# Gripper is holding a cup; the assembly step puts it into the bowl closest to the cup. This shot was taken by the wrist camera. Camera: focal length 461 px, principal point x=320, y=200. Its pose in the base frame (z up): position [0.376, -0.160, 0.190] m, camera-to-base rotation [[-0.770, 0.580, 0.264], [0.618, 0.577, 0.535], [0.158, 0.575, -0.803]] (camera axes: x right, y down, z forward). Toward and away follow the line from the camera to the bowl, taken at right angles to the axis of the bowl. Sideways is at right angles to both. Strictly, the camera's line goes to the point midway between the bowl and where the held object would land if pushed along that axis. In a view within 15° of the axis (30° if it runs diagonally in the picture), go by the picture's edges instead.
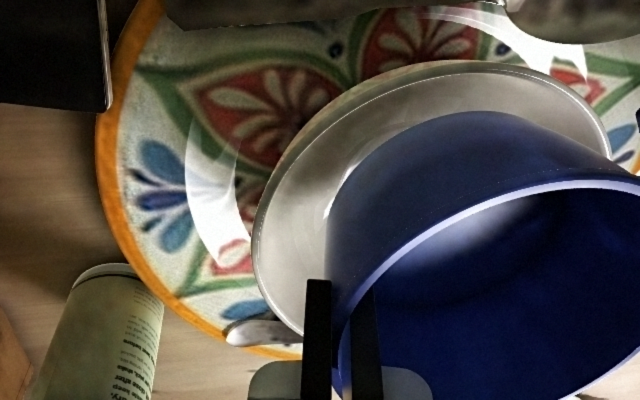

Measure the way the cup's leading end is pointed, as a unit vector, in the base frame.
[-0.02, 0.00, -1.00]
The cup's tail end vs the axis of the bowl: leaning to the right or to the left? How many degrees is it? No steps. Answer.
1° left
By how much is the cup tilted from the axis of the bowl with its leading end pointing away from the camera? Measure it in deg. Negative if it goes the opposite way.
0
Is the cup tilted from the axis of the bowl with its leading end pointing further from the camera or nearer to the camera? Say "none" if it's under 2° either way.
none
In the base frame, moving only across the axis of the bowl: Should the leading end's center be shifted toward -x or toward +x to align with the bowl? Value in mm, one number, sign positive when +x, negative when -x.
9.4
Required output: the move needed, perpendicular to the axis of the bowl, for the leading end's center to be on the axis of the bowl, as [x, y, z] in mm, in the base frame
[9.4, 7.5, 0.0]
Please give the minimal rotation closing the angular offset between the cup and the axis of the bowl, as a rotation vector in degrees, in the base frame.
[0, -1, 0]
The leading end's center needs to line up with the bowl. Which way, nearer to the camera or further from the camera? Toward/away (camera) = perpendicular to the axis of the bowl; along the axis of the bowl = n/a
further
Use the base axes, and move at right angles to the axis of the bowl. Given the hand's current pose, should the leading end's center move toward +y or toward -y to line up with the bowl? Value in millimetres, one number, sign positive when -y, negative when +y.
-7.5
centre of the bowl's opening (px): x=433, y=242
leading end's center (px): x=446, y=223
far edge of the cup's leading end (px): x=483, y=289
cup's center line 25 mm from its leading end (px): x=473, y=270
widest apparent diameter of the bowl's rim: 360 px
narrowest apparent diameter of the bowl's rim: 253 px
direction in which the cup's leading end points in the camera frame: [-0.14, -0.59, 0.80]
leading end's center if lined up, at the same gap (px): x=435, y=247
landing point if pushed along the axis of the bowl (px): x=444, y=218
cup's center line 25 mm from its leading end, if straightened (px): x=475, y=269
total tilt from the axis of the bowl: 1°
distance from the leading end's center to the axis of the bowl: 12.0 mm
